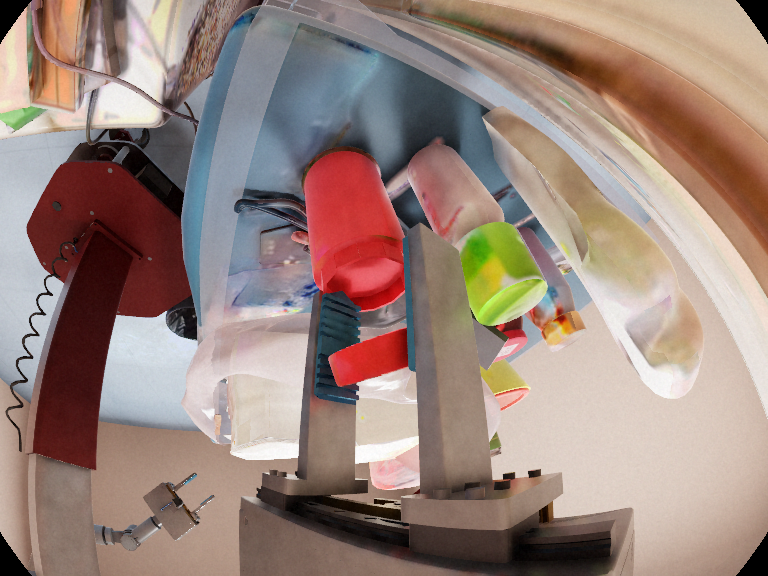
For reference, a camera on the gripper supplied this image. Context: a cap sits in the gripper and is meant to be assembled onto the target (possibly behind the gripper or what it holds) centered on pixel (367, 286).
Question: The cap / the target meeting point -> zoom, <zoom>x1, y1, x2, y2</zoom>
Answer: <zoom>270, 180, 500, 410</zoom>
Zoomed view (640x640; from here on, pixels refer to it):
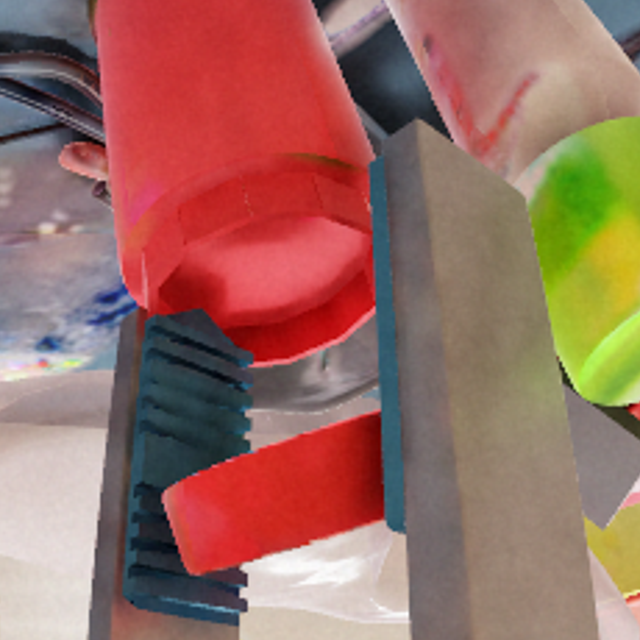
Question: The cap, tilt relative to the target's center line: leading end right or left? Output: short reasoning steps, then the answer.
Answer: Leading end at (328, 441)
10 mm back along its center line: (351, 511)
If it were straight, that would be at (346, 507)
The difference has a component of 3.9 px right
At about 7.55 px/mm, that's 3.9 / 7.55 = 0.5 mm
Its rear end leans asin(0.5 / 10) = 3° that way, so its leading end points left
Answer: left
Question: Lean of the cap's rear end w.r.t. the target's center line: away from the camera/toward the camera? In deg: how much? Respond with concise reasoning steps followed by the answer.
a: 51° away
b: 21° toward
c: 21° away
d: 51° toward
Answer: If it were straight, the cap would be seen about 64° from end-on
It's seen about 85° from end-on
Its rear end leans 85 - 64 = 21° away from the camera, so its leading end points toward the camera
Answer: c
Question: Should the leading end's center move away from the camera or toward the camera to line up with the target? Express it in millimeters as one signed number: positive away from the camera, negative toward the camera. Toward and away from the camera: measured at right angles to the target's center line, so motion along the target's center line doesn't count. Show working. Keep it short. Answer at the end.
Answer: Leading end at (328, 441), target at (272, 297)
Gap along the axis ≈ 31.1 mm
Pushed straight on, it lands at (281, 266)
Its miss has a component of 27.9 px toward the camera
Scale that way ≈ 3.78 px/mm
Offset = 27.9 / 3.78 = 7.4 mm
Answer: 7.4
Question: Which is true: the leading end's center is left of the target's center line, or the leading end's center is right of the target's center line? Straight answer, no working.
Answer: right
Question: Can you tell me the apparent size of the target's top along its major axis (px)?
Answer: 250 px
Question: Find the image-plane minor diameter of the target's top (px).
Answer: 148 px
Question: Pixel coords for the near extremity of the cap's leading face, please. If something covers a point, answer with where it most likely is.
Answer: (330, 422)
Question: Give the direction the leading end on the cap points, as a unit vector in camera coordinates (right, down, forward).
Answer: [-0.31, -0.92, 0.24]
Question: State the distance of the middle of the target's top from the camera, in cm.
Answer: 14.1 cm
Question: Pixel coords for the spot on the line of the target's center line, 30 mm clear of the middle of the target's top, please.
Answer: (314, 461)
